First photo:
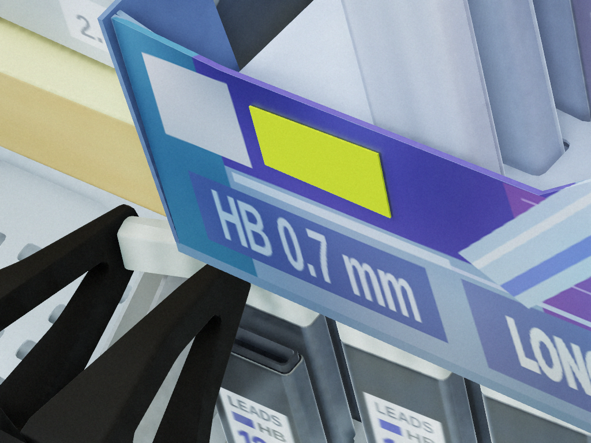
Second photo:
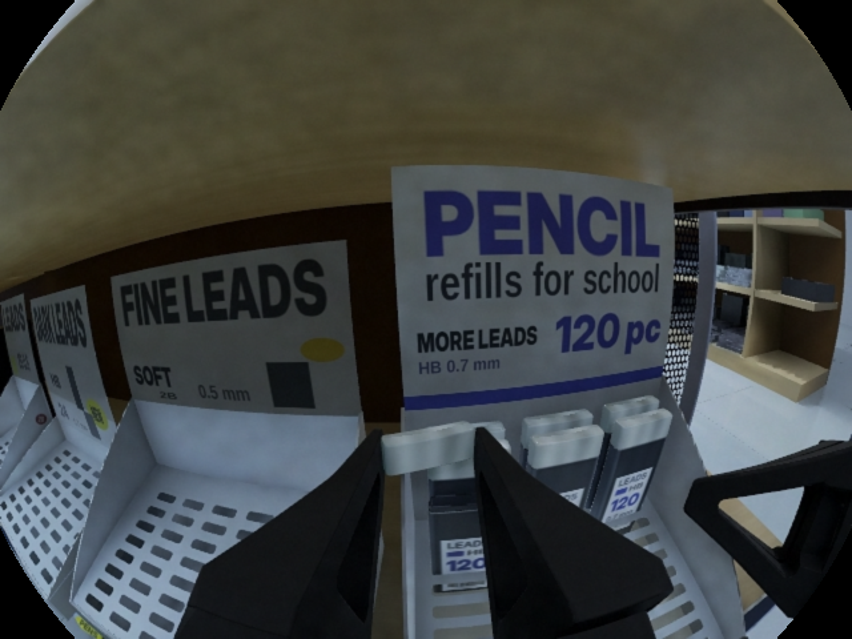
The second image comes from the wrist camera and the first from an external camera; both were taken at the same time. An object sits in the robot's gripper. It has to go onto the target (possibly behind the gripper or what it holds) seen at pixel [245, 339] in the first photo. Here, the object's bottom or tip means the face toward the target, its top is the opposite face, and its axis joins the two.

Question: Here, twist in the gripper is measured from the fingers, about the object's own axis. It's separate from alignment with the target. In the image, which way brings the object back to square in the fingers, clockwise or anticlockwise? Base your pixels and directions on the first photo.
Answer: clockwise
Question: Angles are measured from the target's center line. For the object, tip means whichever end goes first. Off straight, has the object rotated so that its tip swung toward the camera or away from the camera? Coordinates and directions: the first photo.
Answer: Toward the camera
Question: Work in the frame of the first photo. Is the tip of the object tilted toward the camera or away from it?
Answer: toward
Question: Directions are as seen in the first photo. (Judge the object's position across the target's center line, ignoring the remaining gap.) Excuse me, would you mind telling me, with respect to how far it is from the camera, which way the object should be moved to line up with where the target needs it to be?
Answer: Nearer the camera
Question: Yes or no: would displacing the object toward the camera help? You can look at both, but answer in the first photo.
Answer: Yes
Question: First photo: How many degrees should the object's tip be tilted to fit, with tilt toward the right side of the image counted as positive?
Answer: 4°
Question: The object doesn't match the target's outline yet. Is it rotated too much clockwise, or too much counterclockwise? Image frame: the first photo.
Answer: It's rotated too much counterclockwise.
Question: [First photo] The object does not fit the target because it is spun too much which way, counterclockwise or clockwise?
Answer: counterclockwise
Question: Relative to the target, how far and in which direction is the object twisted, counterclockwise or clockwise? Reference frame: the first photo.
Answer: It's twisted 18° counterclockwise.
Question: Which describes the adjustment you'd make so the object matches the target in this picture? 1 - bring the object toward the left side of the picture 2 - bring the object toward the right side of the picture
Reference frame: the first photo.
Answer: 2
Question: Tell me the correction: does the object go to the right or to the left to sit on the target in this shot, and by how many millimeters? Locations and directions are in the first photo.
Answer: To the right, 9.2 millimeters
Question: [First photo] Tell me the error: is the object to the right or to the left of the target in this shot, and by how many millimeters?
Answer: To the left, 9.2 millimeters
